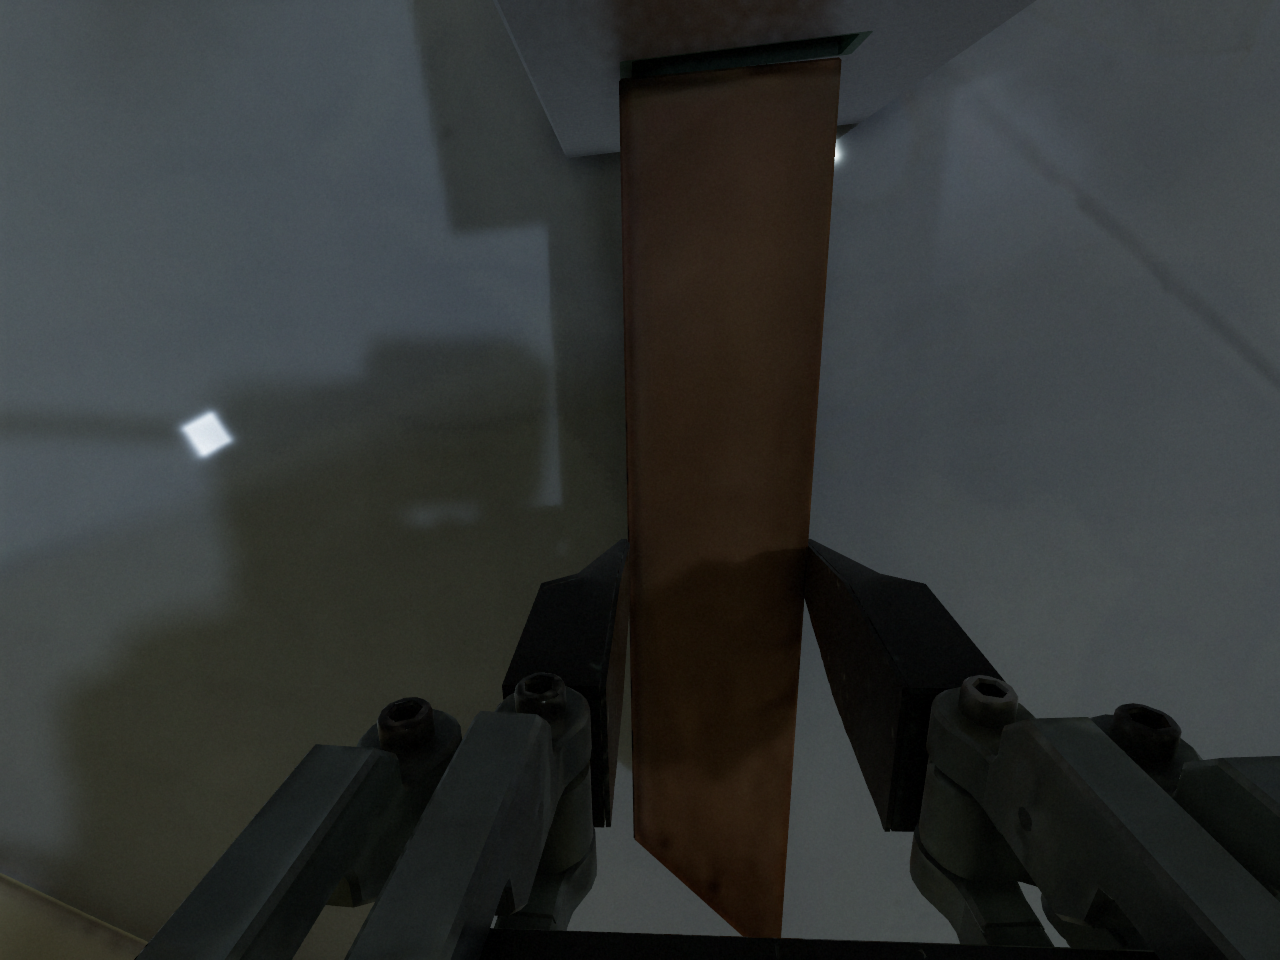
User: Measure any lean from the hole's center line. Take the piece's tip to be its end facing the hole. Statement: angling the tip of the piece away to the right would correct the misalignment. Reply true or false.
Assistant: false

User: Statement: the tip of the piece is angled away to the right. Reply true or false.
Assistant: true

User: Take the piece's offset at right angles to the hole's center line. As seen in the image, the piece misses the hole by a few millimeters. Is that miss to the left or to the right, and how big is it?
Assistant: To the left, 2.0 mm
